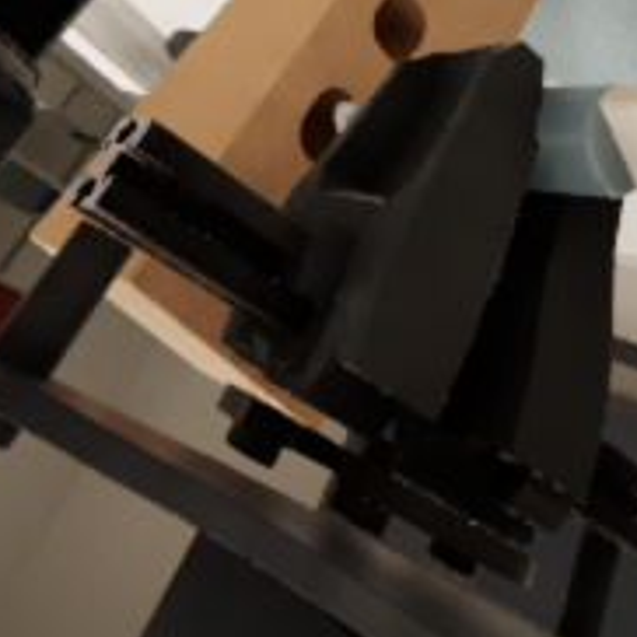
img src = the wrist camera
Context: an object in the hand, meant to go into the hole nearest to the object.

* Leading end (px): (340, 130)
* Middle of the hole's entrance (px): (333, 129)
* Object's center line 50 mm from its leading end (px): (517, 134)
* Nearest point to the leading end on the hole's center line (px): (339, 130)
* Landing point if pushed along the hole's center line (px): (333, 129)
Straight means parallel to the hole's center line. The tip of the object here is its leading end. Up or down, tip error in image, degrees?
Down 3°
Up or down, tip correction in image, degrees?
Up 3°
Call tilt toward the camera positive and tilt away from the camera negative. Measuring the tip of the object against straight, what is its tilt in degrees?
-9°
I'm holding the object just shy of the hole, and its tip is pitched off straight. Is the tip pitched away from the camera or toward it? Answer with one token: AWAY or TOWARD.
AWAY
